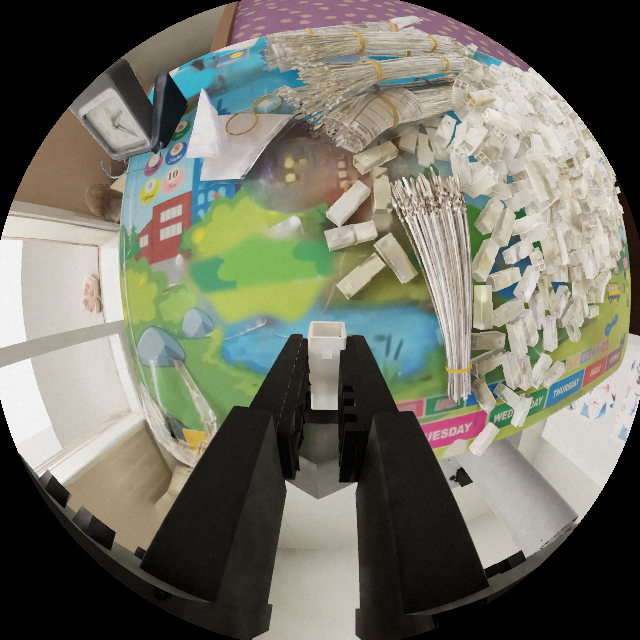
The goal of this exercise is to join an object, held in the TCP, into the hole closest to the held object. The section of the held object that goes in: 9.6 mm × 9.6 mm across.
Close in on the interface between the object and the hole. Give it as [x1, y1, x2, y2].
[250, 320, 410, 480]
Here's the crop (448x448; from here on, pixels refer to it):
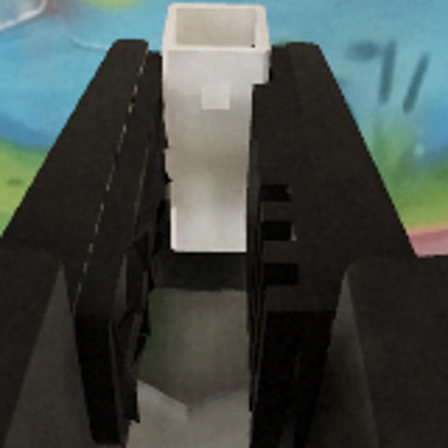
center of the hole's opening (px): x=199, y=255
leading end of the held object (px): x=211, y=224
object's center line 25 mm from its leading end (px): x=216, y=35
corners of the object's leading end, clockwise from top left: x=176, y=198, x=248, y=199, x=250, y=252, x=171, y=250
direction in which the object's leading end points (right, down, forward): [0.00, 0.91, 0.42]
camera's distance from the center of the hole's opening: 7.9 cm
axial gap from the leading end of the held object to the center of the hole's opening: 5.4 mm
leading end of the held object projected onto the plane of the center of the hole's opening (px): x=211, y=256
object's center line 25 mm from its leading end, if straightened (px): x=211, y=30

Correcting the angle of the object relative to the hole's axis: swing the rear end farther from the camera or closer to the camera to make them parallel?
farther

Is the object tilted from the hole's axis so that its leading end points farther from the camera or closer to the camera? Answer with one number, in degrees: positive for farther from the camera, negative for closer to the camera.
2.6

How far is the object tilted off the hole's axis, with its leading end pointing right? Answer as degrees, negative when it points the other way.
-0.9

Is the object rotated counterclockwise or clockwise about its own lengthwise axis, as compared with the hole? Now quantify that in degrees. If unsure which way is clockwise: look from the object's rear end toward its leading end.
counterclockwise, 1.3°

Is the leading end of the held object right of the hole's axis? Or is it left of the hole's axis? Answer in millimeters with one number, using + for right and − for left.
1.5

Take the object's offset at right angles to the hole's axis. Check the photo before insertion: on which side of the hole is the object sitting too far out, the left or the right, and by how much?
The right, 1.5 mm

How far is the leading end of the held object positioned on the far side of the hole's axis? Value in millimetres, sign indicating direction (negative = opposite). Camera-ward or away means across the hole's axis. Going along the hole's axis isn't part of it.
-0.3
